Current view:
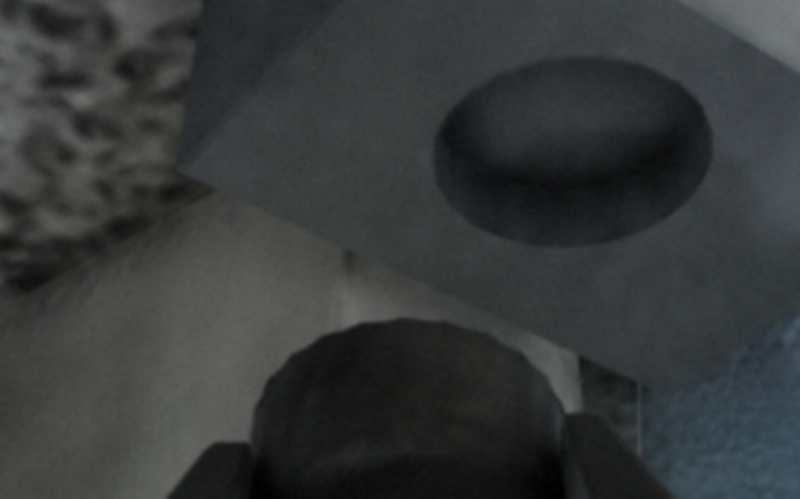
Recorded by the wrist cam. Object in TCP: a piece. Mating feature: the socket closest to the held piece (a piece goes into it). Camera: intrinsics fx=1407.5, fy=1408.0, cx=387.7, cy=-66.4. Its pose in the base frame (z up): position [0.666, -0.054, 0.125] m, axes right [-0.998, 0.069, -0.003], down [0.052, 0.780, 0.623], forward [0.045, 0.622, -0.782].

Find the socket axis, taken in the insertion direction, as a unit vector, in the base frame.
[0.00, 0.00, -1.00]

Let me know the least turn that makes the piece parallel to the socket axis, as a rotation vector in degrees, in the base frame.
[-10, 0, 0]

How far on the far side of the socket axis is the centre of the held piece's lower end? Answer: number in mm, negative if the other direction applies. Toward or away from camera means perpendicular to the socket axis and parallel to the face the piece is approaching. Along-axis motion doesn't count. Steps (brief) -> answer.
Leading end at (408, 428), socket at (572, 157)
Gap along the axis ≈ 29.7 mm
Pushed straight in, it lands at (406, 156)
Its miss has a component of 11.7 px to the near side
Scale that way ≈ 6.97 px/mm
Offset = 11.7 / 6.97 = 1.7 mm
=> -1.7

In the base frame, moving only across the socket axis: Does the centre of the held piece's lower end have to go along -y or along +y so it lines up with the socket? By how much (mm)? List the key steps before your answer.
Move right ≈ 16.2 mm, along [-1.00, -0.02, 0.00]
Move to the far side ≈ 1.7 mm, along [-0.02, 1.00, 0.00]
y: 16.2 × -0.02 + 1.7 × 1.0 = 1.4 mm
=> +y, 1.4 mm

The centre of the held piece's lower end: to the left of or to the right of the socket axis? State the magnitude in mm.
left, 16.2 mm

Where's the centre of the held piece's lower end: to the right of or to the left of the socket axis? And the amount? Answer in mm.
left, 16.2 mm

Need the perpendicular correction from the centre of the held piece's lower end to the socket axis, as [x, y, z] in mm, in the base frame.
[-16.2, 1.3, 0.0]

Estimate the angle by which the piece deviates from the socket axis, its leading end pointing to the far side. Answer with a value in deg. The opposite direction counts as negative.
10

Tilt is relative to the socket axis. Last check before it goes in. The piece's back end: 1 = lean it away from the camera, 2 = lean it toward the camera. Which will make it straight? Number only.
1

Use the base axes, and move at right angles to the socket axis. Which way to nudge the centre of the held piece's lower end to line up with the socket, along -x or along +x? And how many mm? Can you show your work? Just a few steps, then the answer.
Move right ≈ 16.2 mm, along [-1.00, -0.02, 0.00]
Move to the far side ≈ 1.7 mm, along [-0.02, 1.00, 0.00]
x: 16.2 × -1.0 + 1.7 × -0.02 = -16.2 mm
=> -x, 16.2 mm
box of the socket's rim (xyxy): [431, 55, 713, 247]
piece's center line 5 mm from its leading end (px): (409, 478)
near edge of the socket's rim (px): (570, 55)
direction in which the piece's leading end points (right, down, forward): [0.01, -0.48, 0.88]
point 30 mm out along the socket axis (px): (608, 433)
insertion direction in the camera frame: [0.00, -0.62, 0.78]
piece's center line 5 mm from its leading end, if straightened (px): (409, 485)
